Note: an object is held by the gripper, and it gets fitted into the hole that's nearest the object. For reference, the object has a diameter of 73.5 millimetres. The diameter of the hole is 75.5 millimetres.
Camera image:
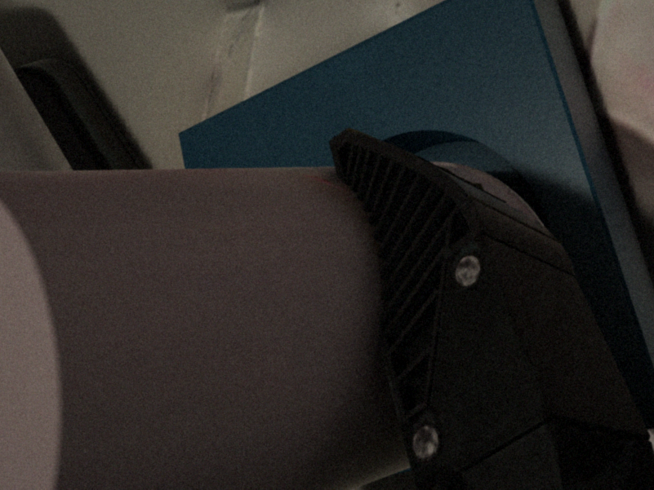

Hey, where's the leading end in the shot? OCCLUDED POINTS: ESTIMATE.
(436, 300)

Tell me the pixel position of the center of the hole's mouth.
(421, 266)

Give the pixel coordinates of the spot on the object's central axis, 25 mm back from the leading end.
(380, 310)

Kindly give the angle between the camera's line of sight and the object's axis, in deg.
32

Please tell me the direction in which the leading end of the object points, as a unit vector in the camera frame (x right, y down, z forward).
[0.56, 0.05, 0.83]

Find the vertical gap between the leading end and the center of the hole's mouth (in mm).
3.9

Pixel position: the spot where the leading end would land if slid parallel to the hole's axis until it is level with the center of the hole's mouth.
(442, 299)

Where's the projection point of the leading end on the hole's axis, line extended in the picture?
(414, 267)

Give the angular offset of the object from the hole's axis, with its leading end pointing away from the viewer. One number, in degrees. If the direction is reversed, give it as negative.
-5

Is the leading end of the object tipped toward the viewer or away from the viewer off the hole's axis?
toward

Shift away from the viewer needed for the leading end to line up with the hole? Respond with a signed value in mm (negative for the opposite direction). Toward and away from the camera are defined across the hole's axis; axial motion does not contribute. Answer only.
5.5

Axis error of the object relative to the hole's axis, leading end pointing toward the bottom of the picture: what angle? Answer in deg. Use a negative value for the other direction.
-1

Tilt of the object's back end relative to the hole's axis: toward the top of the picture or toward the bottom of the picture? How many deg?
1° down
